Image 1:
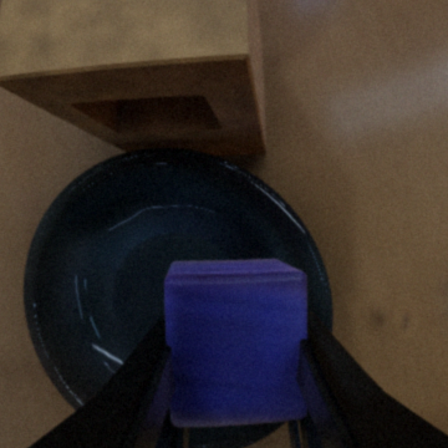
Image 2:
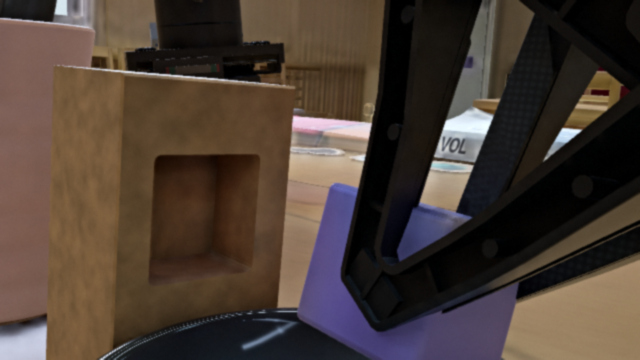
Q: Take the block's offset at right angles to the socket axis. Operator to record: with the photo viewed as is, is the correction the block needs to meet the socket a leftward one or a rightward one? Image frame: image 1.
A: Leftward

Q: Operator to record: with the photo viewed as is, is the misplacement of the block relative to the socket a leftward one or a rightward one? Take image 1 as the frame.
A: Rightward
